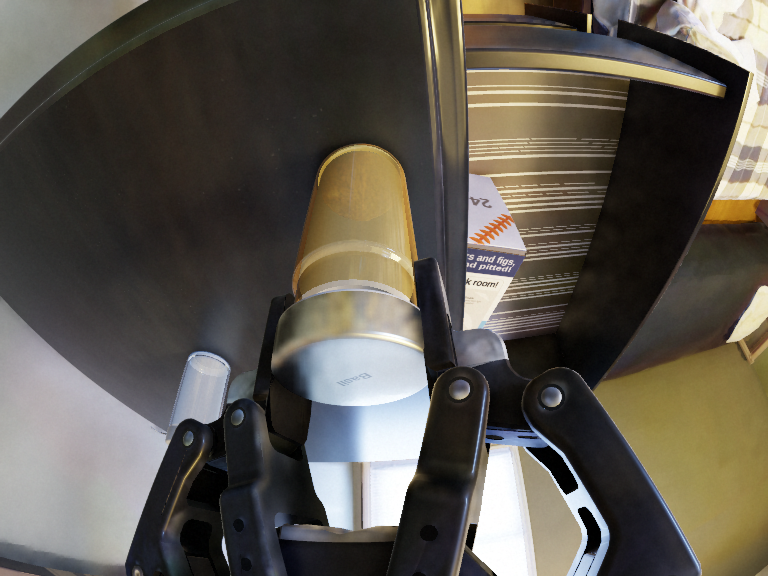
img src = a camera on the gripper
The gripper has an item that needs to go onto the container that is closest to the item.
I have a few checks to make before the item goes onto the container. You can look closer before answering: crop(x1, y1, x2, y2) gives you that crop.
crop(190, 160, 480, 450)
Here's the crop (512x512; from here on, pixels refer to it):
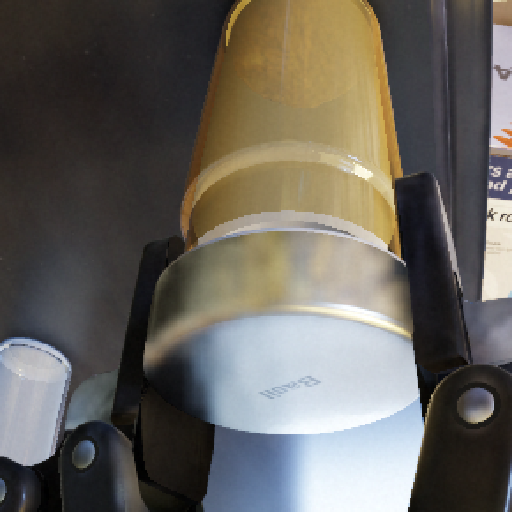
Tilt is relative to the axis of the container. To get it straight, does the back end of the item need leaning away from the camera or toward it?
Toward the camera
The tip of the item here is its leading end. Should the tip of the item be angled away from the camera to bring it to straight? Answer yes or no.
yes
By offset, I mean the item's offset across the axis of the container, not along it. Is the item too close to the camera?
Yes.
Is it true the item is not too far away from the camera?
Yes
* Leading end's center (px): (289, 313)
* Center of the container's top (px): (293, 238)
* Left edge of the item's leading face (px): (154, 310)
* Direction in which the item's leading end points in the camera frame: [-0.05, -0.77, 0.64]
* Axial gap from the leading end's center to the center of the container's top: 19.2 mm
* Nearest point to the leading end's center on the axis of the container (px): (290, 325)
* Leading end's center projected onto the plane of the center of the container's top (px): (292, 225)
